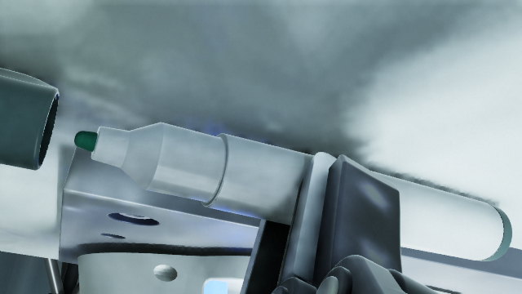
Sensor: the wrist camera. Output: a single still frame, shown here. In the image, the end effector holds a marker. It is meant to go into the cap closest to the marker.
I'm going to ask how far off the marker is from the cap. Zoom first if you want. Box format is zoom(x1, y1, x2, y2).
zoom(0, 10, 230, 240)
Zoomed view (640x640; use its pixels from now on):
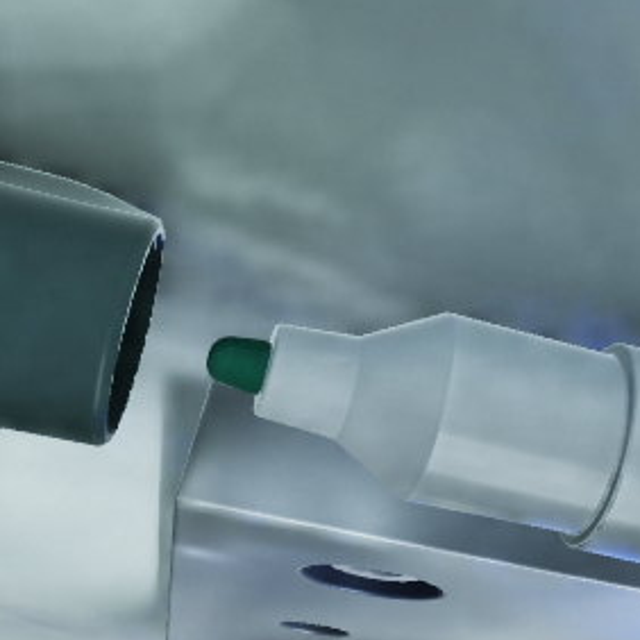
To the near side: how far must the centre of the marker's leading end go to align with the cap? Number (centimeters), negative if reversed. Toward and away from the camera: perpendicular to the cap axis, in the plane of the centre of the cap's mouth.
-0.21
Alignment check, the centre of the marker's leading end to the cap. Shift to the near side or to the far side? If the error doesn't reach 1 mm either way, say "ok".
far side
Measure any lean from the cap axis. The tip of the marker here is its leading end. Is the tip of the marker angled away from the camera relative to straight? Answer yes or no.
no
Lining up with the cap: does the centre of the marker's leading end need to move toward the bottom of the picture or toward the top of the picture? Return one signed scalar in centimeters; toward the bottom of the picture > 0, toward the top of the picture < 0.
-0.04
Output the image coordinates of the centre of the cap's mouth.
(135, 333)
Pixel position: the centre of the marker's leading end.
(207, 355)
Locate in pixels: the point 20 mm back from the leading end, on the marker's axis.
(473, 416)
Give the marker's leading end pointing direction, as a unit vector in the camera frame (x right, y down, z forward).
[-0.88, -0.23, -0.40]
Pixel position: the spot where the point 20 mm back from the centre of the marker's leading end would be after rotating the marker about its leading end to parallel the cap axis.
(477, 415)
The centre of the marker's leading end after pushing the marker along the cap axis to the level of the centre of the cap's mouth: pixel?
(131, 338)
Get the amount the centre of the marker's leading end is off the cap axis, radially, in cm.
0.21
